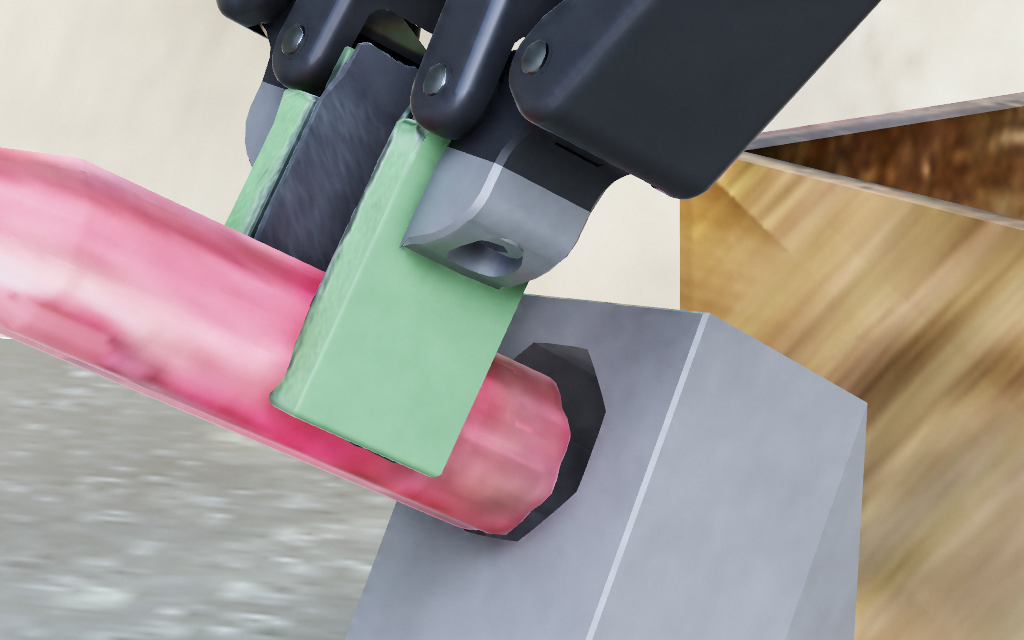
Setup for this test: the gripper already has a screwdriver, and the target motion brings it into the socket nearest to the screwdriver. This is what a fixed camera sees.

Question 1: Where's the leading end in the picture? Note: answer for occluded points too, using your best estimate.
x=519, y=459
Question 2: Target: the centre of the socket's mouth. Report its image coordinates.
x=525, y=440
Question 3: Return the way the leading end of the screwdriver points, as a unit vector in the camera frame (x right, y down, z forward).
[0.73, 0.35, 0.59]
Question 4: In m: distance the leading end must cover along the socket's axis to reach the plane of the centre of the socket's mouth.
0.002 m
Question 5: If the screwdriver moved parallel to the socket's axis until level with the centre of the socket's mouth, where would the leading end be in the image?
x=529, y=464
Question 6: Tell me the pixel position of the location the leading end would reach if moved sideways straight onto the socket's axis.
x=515, y=435
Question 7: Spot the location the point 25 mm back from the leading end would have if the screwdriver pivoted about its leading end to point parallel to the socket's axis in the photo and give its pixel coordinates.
x=384, y=391
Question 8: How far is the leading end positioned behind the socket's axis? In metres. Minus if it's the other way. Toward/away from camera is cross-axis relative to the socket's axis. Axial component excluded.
-0.003
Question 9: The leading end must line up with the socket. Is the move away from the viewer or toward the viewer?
Away
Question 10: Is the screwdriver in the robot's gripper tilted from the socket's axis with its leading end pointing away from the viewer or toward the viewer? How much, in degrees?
0.6° toward
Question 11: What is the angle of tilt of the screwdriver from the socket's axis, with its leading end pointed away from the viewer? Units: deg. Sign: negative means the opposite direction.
-0.6
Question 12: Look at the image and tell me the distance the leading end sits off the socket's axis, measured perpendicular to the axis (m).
0.004
